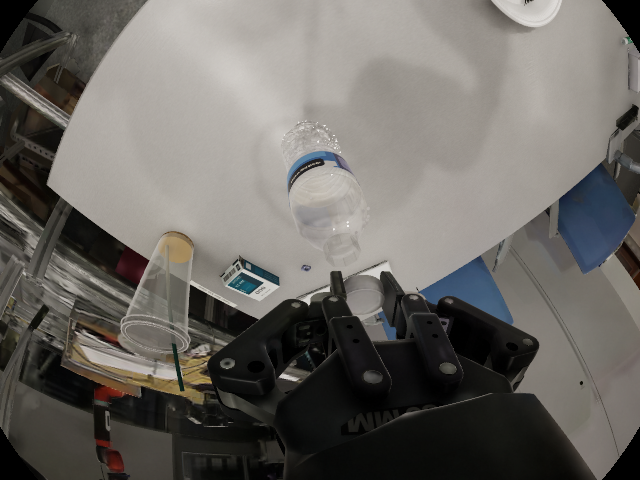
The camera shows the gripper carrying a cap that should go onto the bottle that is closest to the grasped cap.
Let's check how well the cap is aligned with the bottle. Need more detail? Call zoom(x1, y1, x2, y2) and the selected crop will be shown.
zoom(310, 230, 410, 330)
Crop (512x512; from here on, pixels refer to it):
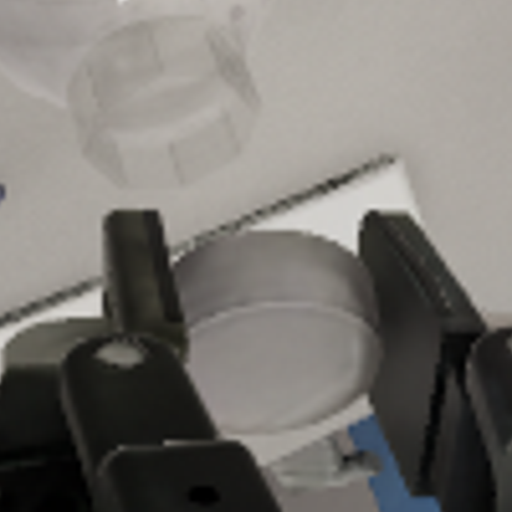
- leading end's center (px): (259, 300)
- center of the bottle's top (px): (172, 131)
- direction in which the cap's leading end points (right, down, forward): [0.00, -0.65, 0.76]
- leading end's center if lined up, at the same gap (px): (209, 248)
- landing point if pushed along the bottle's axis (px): (222, 187)
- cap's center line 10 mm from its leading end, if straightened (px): (279, 364)
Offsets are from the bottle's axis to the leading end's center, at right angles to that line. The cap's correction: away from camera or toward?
Toward the camera.
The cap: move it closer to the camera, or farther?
Closer
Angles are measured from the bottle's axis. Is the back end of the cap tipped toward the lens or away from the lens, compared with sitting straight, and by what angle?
Toward the lens, 6°
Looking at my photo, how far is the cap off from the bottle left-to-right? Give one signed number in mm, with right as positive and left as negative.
+4.0 mm
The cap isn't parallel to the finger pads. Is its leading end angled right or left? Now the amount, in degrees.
0°
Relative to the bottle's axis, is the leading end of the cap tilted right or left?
right
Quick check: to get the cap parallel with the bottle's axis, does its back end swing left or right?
right
